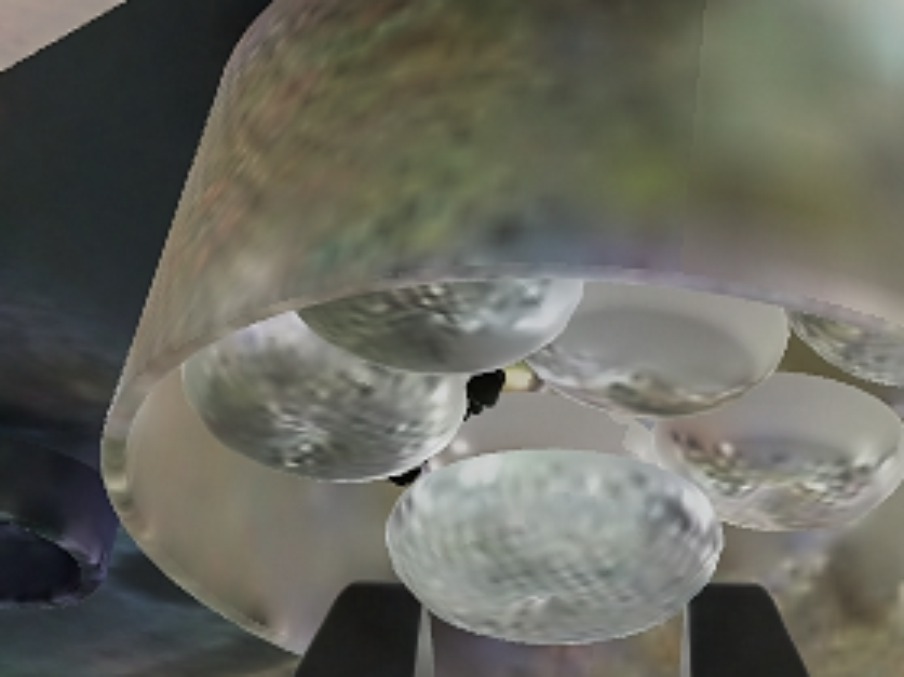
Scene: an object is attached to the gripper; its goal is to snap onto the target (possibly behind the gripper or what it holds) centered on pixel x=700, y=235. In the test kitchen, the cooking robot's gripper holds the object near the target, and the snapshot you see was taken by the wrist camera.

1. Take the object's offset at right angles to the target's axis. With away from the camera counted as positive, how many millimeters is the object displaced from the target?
4.7 mm
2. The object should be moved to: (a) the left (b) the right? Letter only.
b
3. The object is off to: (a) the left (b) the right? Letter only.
a
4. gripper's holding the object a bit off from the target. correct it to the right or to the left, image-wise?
to the right
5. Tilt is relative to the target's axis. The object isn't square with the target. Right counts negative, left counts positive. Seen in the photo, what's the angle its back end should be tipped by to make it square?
5°
